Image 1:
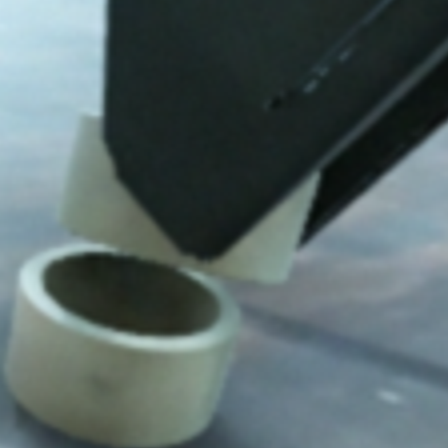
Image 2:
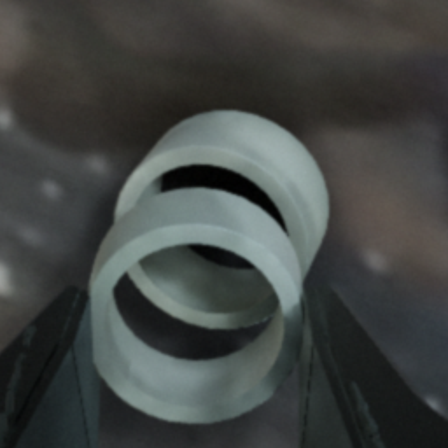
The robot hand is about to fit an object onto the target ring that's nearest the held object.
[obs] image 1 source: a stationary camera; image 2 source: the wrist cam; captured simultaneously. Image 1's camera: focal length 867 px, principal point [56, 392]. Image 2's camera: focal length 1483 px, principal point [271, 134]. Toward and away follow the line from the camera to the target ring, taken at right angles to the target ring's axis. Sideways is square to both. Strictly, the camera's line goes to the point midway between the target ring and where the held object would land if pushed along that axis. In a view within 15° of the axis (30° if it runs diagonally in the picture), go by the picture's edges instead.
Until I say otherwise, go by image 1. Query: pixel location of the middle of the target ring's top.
[131, 291]

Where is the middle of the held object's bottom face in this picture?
[168, 249]

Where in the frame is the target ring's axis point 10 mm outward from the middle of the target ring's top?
[155, 189]

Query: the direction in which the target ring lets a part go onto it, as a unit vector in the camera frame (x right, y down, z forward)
[-0.16, 0.83, 0.53]

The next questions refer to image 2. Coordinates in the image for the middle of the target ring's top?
[209, 240]

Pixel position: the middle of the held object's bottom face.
[197, 284]

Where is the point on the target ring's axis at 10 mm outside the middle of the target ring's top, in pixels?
[181, 284]

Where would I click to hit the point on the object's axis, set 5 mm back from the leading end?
[195, 305]

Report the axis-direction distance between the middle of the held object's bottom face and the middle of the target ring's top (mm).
5.1 mm

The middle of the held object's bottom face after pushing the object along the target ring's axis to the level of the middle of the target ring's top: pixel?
[210, 261]

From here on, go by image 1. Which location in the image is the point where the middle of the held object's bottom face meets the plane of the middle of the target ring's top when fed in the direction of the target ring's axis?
[155, 300]

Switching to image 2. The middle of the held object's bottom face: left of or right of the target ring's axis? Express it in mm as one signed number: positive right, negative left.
1.3

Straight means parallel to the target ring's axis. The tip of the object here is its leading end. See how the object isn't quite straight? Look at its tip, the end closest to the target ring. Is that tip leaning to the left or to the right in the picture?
Left

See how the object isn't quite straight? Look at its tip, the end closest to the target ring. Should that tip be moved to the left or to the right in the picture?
Right

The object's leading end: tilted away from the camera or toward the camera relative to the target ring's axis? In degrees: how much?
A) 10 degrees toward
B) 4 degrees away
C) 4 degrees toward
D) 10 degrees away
D

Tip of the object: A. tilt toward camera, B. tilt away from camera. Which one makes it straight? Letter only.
A

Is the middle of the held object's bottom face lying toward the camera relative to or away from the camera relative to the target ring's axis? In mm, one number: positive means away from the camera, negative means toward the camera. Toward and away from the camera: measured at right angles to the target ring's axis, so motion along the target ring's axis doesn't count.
2.1

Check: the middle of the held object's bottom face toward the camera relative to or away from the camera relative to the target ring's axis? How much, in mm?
away, 2.1 mm
